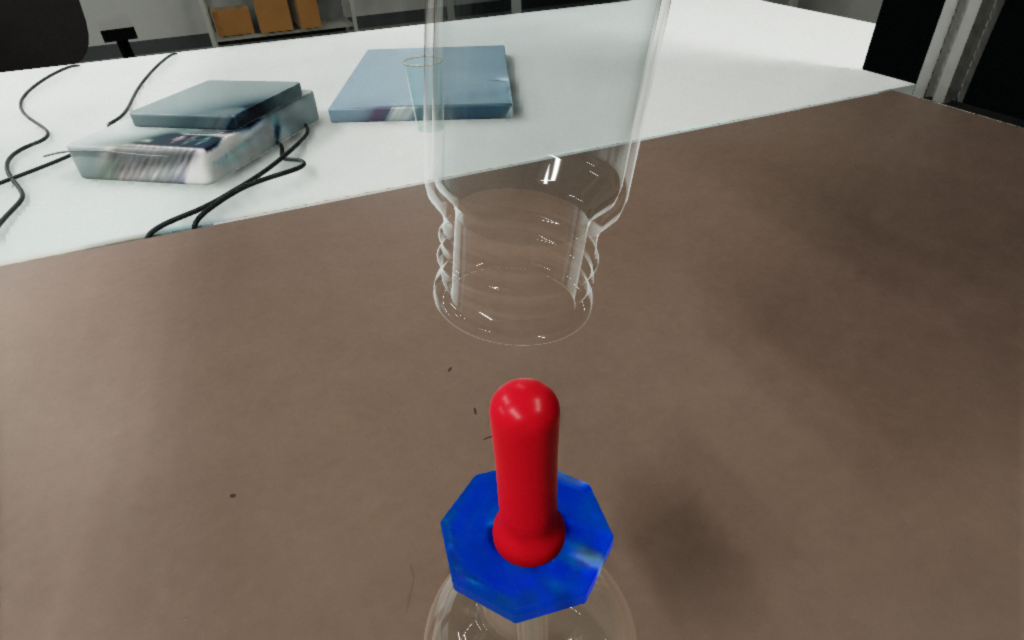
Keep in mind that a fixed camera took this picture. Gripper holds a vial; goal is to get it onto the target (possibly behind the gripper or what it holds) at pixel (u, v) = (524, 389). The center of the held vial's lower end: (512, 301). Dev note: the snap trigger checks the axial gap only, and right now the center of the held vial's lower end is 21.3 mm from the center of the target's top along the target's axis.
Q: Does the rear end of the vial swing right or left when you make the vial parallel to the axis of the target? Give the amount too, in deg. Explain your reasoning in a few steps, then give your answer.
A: Lower end at (512, 301)
30 mm back along its center line: (536, 92)
If it were straight, that would be at (502, 93)
The difference has a component of 33.4 px right
At about 8.38 px/mm, that's 33.4 / 8.38 = 4.0 mm
Its rear end leans asin(4.0 / 30) = 8° that way, so its lower end points left
=> left, 8°
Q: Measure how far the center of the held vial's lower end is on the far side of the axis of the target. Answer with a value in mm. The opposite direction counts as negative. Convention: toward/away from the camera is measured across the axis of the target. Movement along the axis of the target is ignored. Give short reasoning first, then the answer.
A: Lower end at (512, 301), target at (524, 389)
Gap along the axis ≈ 21.3 mm
Pushed straight on, it lands at (517, 404)
Its miss has a component of 14.6 px towards the camera
Scale that way ≈ 4.05 px/mm
Offset = 14.6 / 4.05 = 3.6 mm
=> -3.6
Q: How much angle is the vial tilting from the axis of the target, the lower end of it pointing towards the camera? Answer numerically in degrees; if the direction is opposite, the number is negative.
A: 2
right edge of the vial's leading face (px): (589, 306)
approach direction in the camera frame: [0.04, 0.80, 0.60]
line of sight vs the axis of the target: 47°
